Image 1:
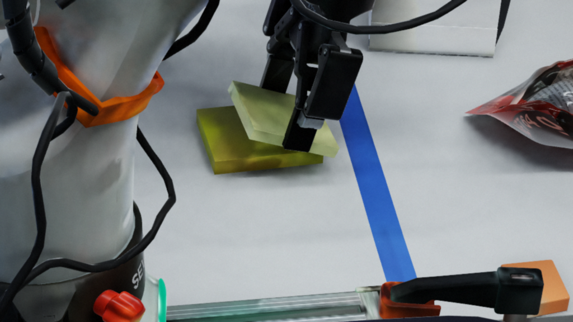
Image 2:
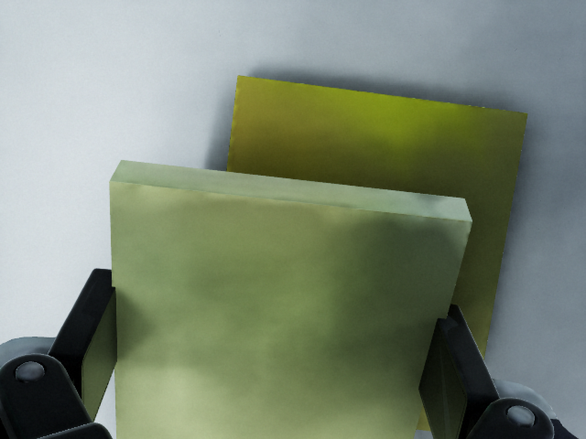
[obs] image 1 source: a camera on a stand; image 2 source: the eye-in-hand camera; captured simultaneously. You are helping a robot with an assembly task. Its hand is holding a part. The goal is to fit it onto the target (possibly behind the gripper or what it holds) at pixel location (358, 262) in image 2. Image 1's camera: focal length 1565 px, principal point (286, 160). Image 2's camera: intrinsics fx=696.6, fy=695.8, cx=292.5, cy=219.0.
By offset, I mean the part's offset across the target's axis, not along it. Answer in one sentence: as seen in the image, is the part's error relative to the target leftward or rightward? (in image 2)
Its error is leftward.
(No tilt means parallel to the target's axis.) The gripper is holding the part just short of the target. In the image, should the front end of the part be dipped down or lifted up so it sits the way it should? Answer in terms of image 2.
down
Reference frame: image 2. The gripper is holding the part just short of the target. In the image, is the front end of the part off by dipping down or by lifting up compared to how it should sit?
up
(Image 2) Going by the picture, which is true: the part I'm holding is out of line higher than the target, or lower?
lower
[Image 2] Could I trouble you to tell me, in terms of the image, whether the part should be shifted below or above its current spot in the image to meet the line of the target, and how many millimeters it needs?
Above, 9.9 mm
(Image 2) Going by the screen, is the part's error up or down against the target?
The error is down on the screen.
